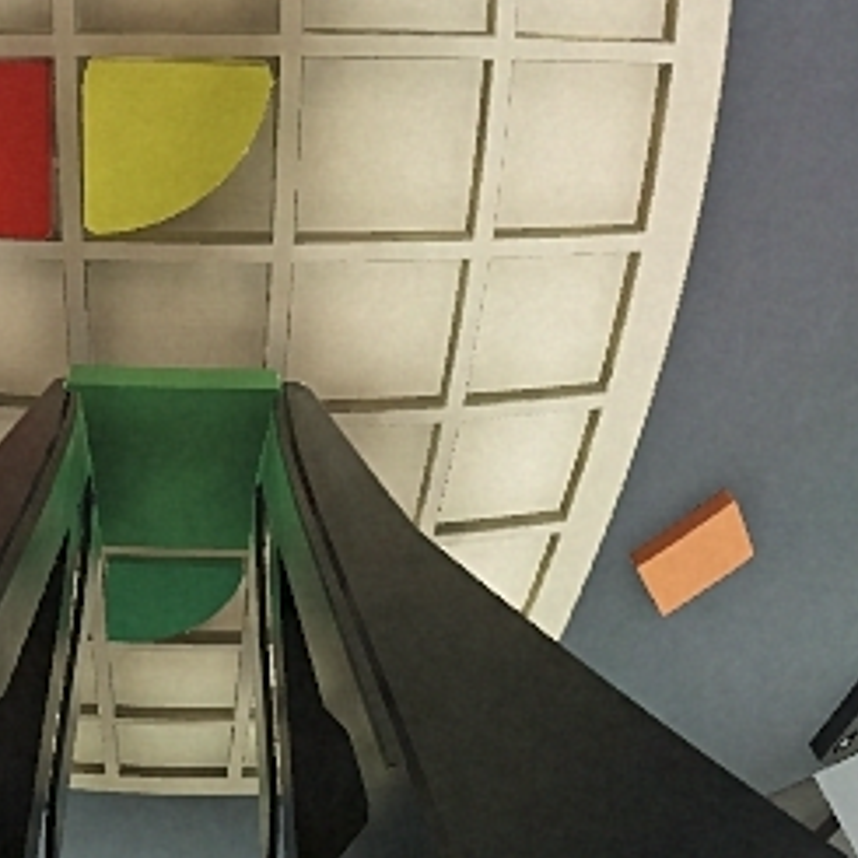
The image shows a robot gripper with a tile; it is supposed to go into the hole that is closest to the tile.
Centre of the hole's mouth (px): (177, 342)
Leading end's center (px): (171, 451)
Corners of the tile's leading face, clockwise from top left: (68, 361), (279, 367), (264, 526), (74, 521)
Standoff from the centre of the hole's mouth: 23.0 mm
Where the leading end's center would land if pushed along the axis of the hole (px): (176, 355)

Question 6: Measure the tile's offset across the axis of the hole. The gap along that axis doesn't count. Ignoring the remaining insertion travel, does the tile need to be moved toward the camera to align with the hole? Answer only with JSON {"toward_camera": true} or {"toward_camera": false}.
{"toward_camera": true}

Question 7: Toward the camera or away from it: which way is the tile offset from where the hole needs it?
Away

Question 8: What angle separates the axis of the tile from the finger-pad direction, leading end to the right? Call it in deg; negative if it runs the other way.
0

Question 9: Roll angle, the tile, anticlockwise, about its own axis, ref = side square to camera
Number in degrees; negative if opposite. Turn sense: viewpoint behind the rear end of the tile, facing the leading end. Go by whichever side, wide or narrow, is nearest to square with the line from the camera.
0

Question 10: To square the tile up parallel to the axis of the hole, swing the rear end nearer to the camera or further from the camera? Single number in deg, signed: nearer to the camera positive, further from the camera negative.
-4

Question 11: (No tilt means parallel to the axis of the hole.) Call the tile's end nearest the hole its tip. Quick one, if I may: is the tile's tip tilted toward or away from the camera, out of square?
Away
